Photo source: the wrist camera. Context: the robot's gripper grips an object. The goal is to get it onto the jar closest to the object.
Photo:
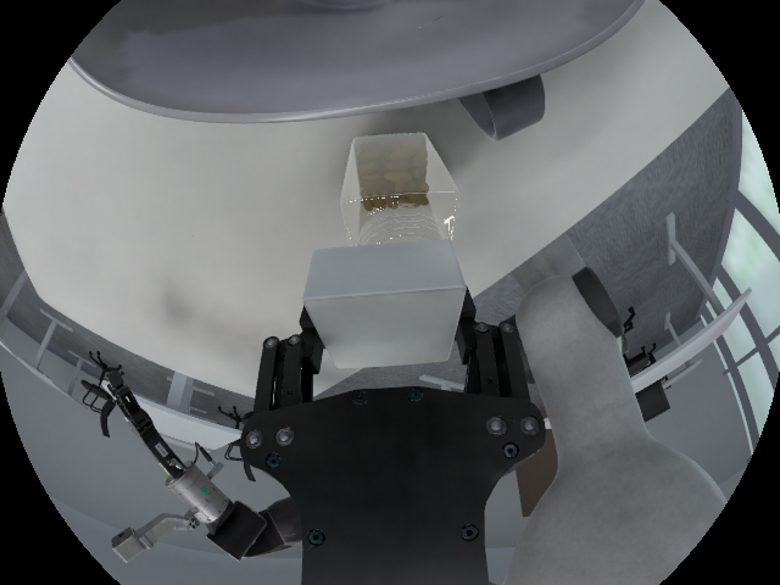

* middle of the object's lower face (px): (386, 290)
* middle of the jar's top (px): (407, 273)
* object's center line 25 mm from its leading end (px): (388, 335)
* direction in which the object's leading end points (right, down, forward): [-0.05, -0.76, 0.65]
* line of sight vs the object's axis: 49°
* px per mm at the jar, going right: 2.2
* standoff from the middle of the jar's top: 3.2 mm
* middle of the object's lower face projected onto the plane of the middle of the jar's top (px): (385, 284)
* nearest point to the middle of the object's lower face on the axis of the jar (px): (408, 278)
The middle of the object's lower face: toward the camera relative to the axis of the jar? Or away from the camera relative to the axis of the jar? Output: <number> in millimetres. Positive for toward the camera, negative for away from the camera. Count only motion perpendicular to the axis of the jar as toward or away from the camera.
-6.5
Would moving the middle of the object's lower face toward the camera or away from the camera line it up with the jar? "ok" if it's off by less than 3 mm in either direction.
toward
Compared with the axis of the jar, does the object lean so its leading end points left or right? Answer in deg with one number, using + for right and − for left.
0
